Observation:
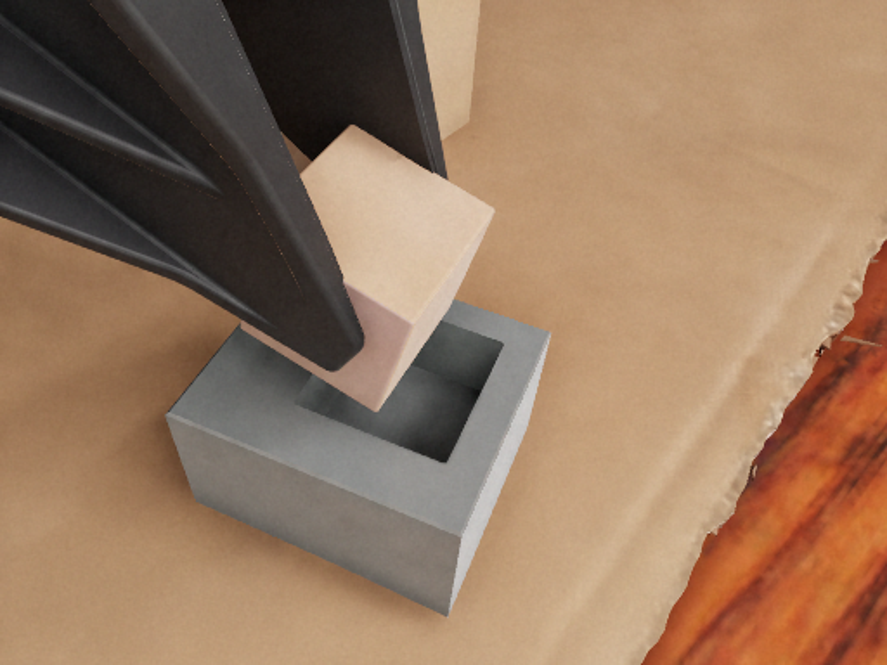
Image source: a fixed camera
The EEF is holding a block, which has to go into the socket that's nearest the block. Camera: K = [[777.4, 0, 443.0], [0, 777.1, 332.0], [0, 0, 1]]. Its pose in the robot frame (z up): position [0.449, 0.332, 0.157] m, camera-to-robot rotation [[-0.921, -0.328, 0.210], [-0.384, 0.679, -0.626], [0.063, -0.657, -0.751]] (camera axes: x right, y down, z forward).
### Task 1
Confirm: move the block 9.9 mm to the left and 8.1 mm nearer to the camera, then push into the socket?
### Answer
No. That move goes the wrong way. Tilt the block's upper end 11 degrees to the left and 8 degrees further from the camera, pivoting on its bottom. Turn it 4 degrees anticlockwise, as seen from its upper end. Move the block 9.9 mm to the right and 8.1 mm nearer to the camera. Then slide it straight in.
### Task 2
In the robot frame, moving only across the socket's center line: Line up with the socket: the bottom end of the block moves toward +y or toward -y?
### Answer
+y
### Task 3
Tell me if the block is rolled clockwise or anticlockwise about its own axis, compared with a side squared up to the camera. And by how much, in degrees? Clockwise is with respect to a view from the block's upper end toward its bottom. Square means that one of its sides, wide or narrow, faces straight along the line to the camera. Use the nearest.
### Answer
18 degrees clockwise
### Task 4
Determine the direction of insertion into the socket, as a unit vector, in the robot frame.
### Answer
[0.00, 0.00, -1.00]
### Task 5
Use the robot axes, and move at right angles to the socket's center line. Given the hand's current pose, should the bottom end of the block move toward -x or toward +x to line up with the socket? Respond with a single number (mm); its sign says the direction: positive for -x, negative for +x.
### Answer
12.4
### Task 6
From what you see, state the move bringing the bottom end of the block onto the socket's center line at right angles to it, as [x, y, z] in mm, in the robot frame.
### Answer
[-12.4, 3.0, 0.0]
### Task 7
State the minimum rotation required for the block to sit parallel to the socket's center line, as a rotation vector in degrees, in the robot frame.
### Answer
[2, 14, 0]
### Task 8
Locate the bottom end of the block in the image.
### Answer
(350, 316)
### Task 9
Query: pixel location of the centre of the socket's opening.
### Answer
(403, 371)
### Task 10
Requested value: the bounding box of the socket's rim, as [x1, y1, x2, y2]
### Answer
[292, 294, 505, 464]
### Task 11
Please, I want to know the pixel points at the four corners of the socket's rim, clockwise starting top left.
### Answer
(367, 294), (505, 342), (446, 464), (292, 403)
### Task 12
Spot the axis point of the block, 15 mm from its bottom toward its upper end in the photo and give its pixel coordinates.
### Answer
(364, 268)
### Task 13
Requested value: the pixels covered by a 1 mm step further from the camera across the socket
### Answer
4.2
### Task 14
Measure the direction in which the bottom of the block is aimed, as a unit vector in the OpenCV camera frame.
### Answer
[-0.26, 0.53, 0.81]
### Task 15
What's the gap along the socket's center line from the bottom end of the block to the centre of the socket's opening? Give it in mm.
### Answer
6.4 mm
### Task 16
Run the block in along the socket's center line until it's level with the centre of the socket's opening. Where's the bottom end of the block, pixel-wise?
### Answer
(351, 339)
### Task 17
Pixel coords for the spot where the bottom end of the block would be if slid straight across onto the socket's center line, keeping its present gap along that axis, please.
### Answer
(404, 350)
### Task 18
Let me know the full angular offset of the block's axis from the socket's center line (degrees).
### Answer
14
